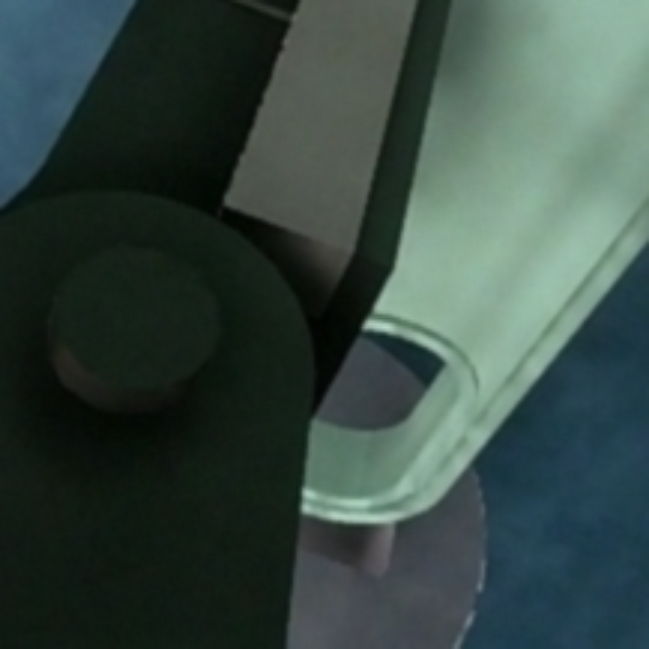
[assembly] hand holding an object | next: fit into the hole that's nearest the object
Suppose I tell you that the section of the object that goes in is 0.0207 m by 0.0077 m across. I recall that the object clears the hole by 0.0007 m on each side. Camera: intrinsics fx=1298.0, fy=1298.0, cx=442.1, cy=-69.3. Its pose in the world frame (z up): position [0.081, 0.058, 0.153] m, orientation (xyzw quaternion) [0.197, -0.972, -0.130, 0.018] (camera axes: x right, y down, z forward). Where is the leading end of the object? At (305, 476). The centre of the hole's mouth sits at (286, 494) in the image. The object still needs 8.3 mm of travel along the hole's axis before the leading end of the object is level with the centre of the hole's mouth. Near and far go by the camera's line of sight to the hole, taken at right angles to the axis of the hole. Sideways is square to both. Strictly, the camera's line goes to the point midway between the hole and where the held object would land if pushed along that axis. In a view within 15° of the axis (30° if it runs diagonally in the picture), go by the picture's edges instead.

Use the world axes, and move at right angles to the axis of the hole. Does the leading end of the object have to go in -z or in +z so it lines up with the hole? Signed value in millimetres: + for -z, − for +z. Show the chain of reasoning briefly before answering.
Move right ≈ -0.6 mm, along [-0.97, 0.09, 0.23]
Move away from the camera ≈ 2.6 mm, along [-0.25, -0.34, -0.91]
z: -0.6 × 0.23 + 2.6 × -0.91 = -2.5 mm
Final answer: 2.5
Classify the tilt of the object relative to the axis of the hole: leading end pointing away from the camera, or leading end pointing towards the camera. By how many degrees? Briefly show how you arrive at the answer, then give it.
If it were straight, the object would be seen about 32° from end-on
It's seen about 32° from end-on
Its tail end leans 32 - 32 = 0°
Final answer: 0°
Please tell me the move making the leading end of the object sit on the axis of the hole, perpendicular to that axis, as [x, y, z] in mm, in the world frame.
[0.0, -0.9, -2.5]
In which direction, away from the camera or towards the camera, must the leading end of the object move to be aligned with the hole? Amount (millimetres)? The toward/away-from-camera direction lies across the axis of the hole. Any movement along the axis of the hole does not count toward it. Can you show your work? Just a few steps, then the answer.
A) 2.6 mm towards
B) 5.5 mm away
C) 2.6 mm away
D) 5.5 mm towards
Leading end at (305, 476), hole at (286, 494)
Gap along the axis ≈ 8.3 mm
Pushed straight in, it lands at (278, 520)
Its miss has a component of 26.0 px towards the camera
Scale that way ≈ 9.97 px/mm
Offset = 26.0 / 9.97 = 2.6 mm
Final answer: C
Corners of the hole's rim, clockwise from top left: (192, 413), (402, 491), (384, 579), (161, 498)
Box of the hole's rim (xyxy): [161, 413, 402, 579]
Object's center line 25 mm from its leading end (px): (401, 321)
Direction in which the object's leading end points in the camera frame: [-0.36, 0.73, 0.58]
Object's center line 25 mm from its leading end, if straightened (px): (399, 317)
